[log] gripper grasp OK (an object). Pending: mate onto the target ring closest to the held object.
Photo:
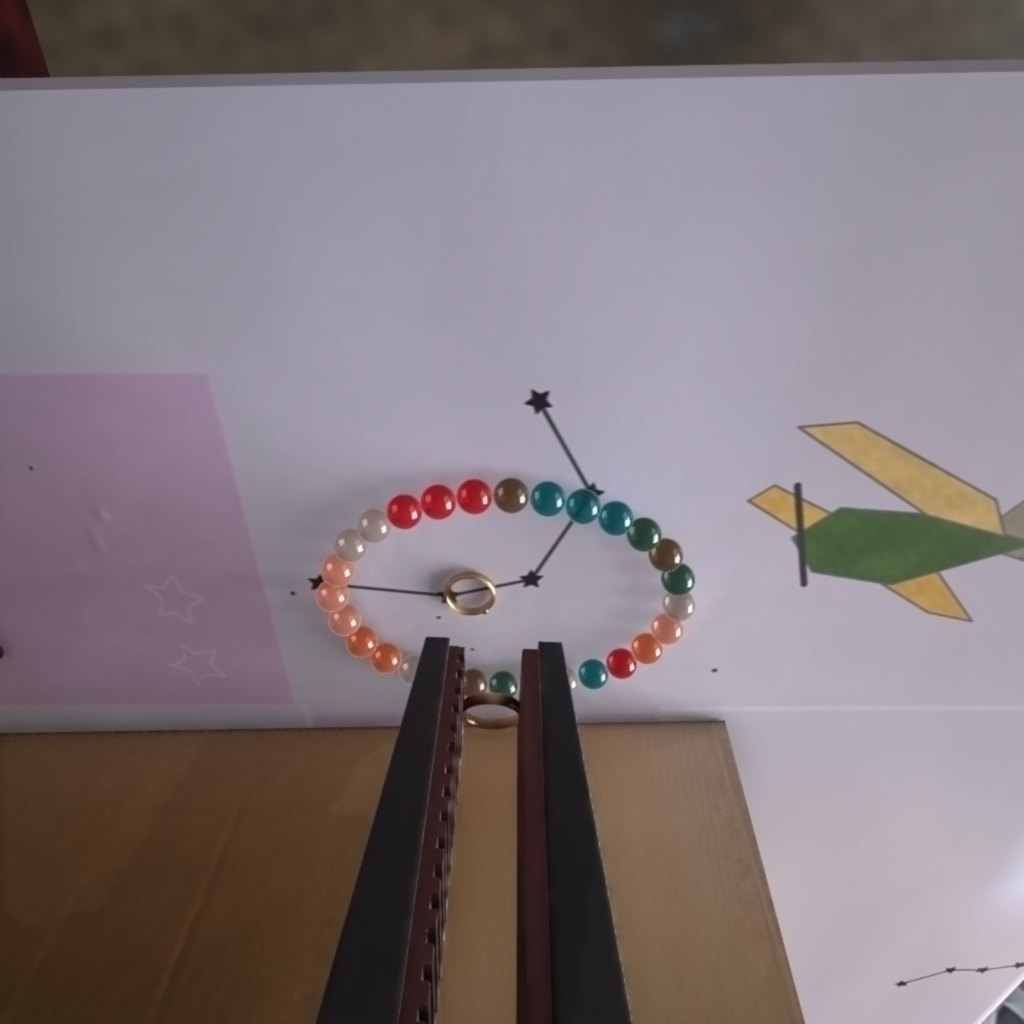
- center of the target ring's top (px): (470,598)
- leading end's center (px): (489,706)
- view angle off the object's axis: 65°
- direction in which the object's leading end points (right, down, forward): [0.02, -0.75, 0.66]
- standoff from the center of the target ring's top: 32.5 mm
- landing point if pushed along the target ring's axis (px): (493,599)
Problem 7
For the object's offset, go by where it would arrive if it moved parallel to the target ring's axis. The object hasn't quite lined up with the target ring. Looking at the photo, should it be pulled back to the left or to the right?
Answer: It should be pulled back to the left.
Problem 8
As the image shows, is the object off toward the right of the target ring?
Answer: Yes
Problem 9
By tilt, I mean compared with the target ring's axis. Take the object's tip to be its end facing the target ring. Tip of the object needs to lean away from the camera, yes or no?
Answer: Yes
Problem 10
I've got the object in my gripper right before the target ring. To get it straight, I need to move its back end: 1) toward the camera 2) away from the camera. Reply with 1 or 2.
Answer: 1
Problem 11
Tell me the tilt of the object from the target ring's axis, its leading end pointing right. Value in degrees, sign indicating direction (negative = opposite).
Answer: 0
